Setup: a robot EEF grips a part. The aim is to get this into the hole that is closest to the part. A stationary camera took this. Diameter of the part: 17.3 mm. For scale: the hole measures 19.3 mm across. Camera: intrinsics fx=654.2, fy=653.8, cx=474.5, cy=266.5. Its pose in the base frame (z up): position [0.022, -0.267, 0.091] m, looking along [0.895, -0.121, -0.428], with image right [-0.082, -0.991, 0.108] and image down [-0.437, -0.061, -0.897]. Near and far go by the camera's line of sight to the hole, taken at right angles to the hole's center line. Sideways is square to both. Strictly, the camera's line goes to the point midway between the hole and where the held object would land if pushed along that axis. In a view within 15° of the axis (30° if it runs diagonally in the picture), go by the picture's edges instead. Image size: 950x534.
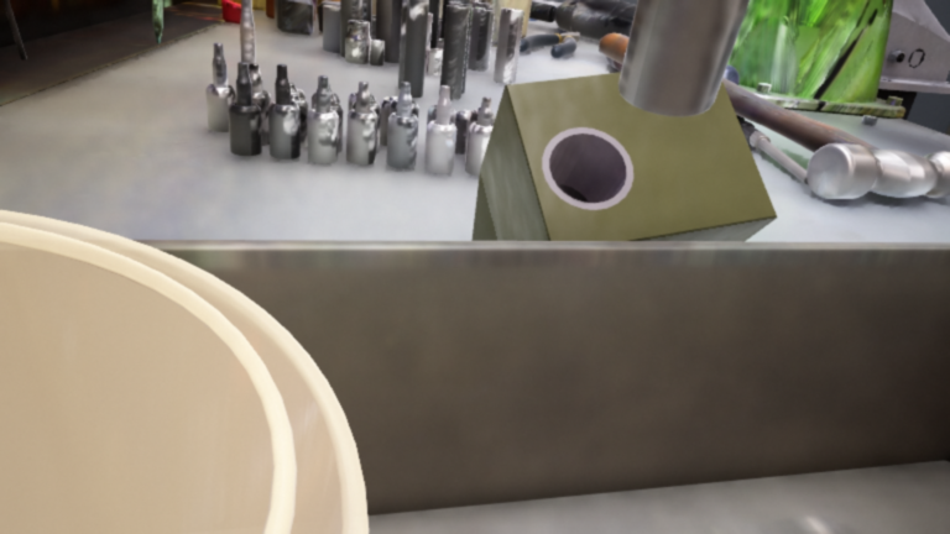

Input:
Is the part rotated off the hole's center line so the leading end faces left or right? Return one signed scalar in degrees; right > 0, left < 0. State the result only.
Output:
17

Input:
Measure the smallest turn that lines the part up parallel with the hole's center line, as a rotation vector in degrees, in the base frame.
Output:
[3, -27, 3]

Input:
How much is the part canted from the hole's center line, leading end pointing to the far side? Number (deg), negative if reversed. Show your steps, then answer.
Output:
If it were straight, the part would be seen about 42° from end-on
It's seen about 65° from end-on
Its rear end leans 65 - 42 = 23° to the far side, so its leading end points to the near side
Answer: -23

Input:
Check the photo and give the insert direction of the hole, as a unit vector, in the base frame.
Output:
[0.69, 0.00, -0.72]

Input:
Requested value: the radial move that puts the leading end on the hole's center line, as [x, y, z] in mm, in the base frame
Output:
[5.6, 1.3, 5.4]

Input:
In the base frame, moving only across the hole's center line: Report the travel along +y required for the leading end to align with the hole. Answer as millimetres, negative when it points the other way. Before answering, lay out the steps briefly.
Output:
Move right ≈ -5.2 mm, along [-0.38, -0.85, -0.36]
Move to the far side ≈ 5.9 mm, along [0.61, -0.52, 0.59]
y: -5.2 × -0.85 + 5.9 × -0.52 = 1.4 mm
Answer: 1.4

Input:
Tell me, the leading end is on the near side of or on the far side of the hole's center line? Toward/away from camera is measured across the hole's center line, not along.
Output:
Near side
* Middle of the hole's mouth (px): (588, 167)
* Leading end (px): (664, 95)
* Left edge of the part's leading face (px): (618, 82)
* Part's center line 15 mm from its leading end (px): (688, 12)
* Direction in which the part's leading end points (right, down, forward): [-0.07, 0.74, 0.67]
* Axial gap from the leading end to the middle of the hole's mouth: 41.4 mm
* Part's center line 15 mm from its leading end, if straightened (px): (702, 40)
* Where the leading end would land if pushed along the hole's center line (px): (594, 196)
